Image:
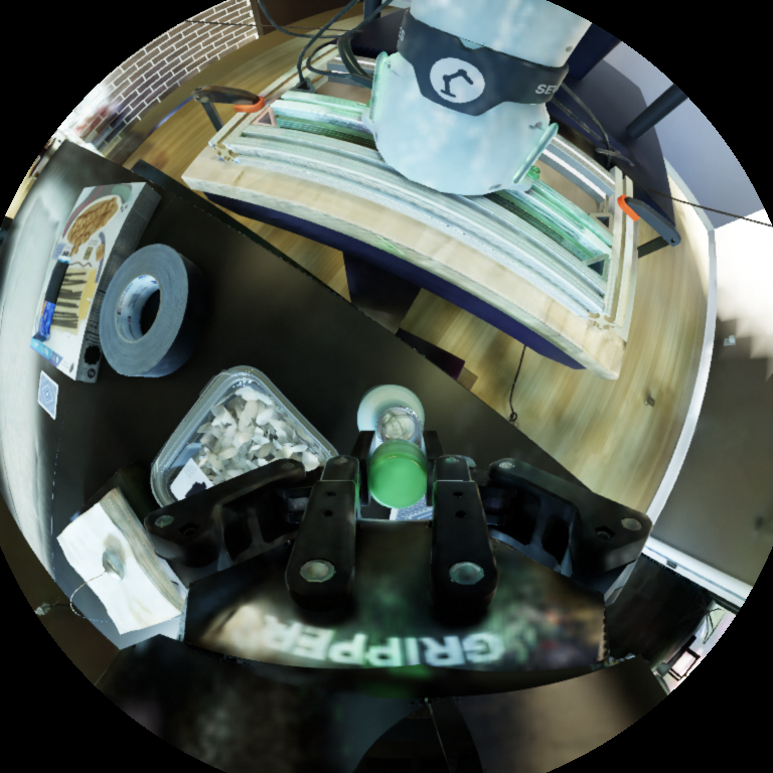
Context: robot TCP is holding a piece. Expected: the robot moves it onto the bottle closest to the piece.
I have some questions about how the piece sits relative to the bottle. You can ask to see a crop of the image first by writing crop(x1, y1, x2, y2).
crop(320, 370, 480, 530)
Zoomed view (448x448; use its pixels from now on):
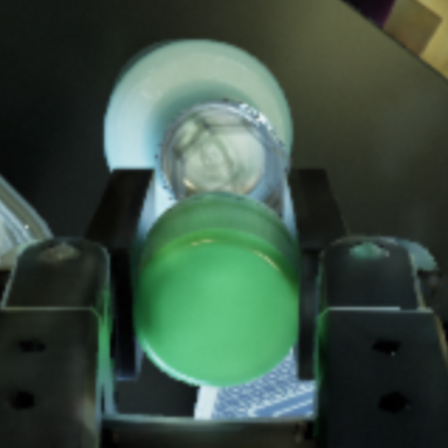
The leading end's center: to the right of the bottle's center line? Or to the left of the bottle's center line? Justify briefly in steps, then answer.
Leading end at (218, 265), bottle at (234, 182)
Gap along the axis ≈ 7.4 mm
Pushed straight on, it lands at (214, 253)
Its miss has a component of 19.8 px to the left
Scale that way ≈ 5.85 px/mm
Offset = 19.8 / 5.85 = 3.4 mm
Final answer: left
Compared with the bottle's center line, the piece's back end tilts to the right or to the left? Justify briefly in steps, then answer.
Leading end at (218, 265)
20 mm back along its center line: (217, 314)
If it were straight, that would be at (235, 304)
The difference has a component of 17.5 px to the left
At about 7.18 px/mm, that's 17.5 / 7.18 = 2.4 mm
Its back end leans asin(2.4 / 20) = 7° that way, so its leading end points to the right
Final answer: left
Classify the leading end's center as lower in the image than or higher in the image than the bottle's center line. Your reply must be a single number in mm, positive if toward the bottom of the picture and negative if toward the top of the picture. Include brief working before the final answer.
Leading end at (218, 265), bottle at (234, 182)
Gap along the axis ≈ 7.4 mm
Pushed straight on, it lands at (214, 253)
Its miss has a component of 70.8 px toward the bottom of the picture
Scale that way ≈ 5.7 px/mm
Offset = 70.8 / 5.7 = 12.4 mm
Final answer: 12.4
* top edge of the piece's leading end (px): (219, 189)
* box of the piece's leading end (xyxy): [140, 189, 297, 336]
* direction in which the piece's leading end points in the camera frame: [0.05, -0.08, 1.00]
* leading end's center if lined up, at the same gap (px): (240, 190)
